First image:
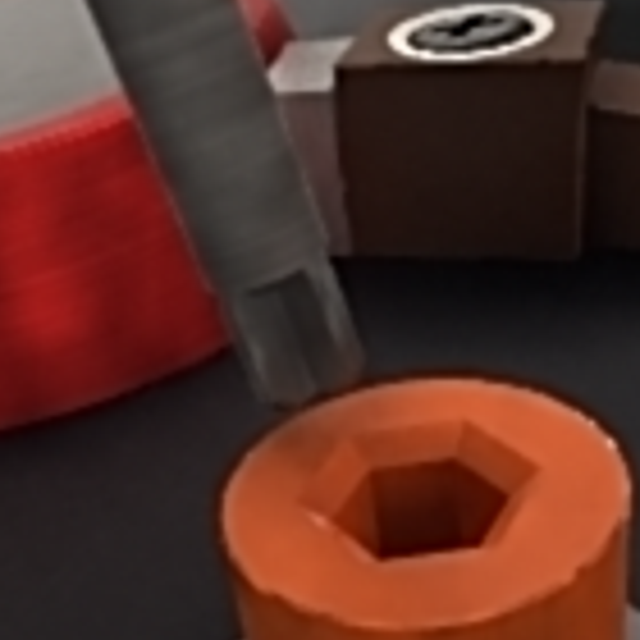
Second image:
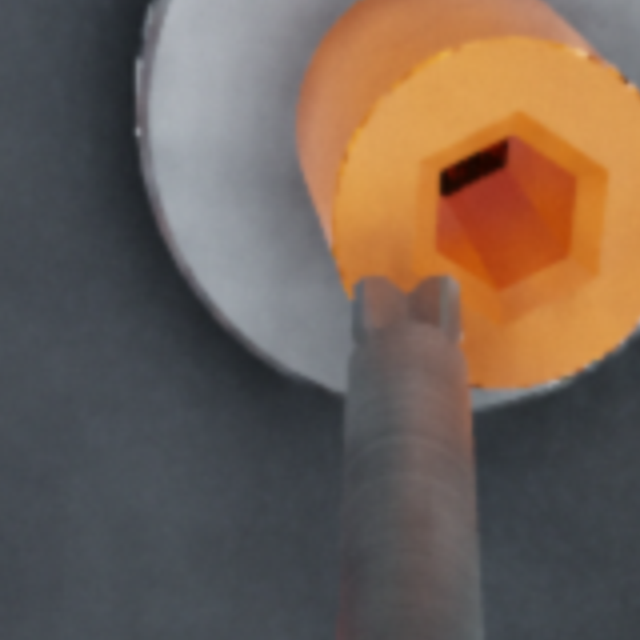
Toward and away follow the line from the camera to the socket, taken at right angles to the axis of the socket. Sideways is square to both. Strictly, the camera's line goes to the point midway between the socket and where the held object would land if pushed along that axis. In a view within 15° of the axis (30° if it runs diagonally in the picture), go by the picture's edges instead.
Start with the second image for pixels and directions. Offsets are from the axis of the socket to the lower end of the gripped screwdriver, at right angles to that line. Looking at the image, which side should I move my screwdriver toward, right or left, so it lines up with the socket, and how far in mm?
Right, 10 mm
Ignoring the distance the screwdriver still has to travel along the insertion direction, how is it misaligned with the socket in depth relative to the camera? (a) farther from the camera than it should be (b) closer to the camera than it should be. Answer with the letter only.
a
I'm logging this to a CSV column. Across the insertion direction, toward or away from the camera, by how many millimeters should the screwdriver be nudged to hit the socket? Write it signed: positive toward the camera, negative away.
1
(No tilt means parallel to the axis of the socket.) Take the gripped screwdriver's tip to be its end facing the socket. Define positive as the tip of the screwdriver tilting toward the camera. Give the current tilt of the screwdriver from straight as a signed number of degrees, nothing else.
7
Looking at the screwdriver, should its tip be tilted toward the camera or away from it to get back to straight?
away
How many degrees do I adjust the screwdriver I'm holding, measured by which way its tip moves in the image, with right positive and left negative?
-12°
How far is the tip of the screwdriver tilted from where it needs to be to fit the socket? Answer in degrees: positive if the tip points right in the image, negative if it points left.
+12°
